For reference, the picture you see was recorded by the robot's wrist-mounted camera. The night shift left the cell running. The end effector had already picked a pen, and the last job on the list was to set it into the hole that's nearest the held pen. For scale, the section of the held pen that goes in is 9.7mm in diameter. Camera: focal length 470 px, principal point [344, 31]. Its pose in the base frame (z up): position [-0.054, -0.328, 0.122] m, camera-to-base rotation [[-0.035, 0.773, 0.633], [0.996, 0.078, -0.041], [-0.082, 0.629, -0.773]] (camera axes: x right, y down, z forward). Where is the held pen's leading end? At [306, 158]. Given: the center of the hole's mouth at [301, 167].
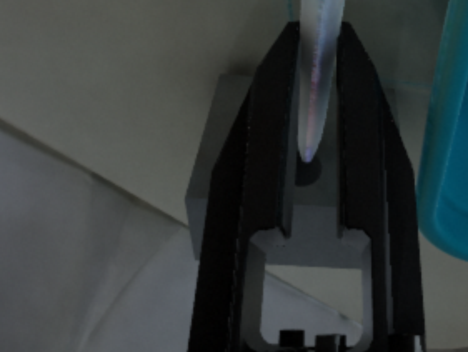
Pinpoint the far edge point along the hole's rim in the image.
[303, 150]
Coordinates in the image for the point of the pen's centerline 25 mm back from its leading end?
[310, 119]
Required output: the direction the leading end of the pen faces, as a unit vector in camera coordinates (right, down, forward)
[-0.11, 0.70, 0.71]
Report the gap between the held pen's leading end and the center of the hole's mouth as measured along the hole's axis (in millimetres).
2.2
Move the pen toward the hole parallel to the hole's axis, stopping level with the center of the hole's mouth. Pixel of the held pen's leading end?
[306, 162]
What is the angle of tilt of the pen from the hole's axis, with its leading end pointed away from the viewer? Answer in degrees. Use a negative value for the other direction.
6
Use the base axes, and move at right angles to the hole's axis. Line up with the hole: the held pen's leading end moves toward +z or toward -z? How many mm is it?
2.8 mm +z
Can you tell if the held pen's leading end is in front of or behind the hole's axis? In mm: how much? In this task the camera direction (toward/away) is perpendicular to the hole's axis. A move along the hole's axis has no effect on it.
2.7 mm behind
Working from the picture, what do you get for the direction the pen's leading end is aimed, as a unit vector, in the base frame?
[0.99, -0.08, -0.10]
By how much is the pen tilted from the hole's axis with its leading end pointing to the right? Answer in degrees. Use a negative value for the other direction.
1
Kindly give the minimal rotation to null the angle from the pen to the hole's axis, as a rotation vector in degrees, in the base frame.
[-1, -6, 0]
